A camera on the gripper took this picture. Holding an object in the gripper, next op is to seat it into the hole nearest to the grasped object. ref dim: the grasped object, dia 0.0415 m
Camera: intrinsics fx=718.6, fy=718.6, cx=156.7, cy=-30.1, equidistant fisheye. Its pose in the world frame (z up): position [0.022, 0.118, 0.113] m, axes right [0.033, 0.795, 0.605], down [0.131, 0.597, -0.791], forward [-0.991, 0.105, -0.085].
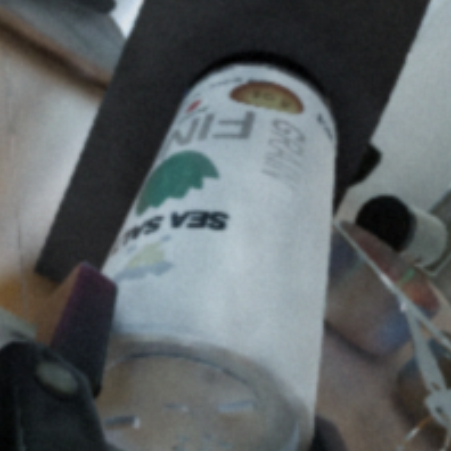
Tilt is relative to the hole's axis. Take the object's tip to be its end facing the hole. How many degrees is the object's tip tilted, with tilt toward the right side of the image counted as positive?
7°
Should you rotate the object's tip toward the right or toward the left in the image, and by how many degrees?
Toward the left, 7°
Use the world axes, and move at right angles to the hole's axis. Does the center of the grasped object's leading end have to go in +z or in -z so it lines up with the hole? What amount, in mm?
-z, 1 mm
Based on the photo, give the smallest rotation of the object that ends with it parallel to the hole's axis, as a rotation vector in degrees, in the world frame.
[-4, -17, -5]
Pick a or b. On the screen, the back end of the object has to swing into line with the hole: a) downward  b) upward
b
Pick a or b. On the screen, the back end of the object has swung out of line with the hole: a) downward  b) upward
a
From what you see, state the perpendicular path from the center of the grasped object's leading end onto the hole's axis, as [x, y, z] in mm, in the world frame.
[0.1, 0.3, -0.6]
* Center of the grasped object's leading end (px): (255, 136)
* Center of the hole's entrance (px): (254, 128)
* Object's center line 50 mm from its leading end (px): (222, 261)
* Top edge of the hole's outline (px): (256, 50)
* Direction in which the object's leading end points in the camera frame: [0.24, -0.29, 0.93]
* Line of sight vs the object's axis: 31°
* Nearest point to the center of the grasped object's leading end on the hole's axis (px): (255, 138)
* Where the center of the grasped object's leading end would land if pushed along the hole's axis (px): (255, 126)
